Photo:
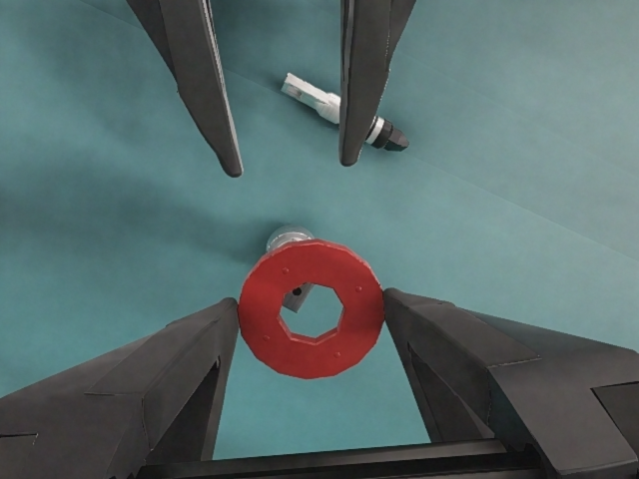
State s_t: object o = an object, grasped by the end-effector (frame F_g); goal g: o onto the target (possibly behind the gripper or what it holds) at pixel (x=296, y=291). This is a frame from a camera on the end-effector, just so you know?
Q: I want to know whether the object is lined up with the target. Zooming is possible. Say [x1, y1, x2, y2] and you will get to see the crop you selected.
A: [210, 230, 420, 440]
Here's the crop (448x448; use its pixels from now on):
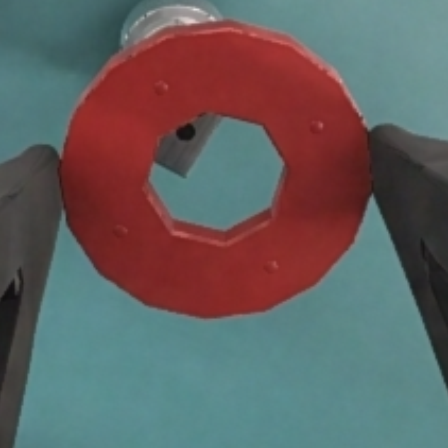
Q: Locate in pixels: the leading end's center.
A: [216, 166]
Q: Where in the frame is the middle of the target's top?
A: [185, 132]
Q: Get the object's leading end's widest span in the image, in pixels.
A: 308
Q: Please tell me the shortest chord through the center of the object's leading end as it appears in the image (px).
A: 279
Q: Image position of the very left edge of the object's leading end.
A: [62, 187]
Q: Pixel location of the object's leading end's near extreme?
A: [194, 19]
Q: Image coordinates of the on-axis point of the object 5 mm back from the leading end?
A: [217, 180]
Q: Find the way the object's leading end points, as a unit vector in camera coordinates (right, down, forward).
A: [-0.05, -0.28, 0.96]
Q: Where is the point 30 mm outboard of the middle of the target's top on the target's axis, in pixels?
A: [195, 209]
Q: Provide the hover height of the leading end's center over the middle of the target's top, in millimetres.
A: 16.0
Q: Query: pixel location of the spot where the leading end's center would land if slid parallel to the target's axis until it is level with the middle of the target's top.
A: [209, 128]
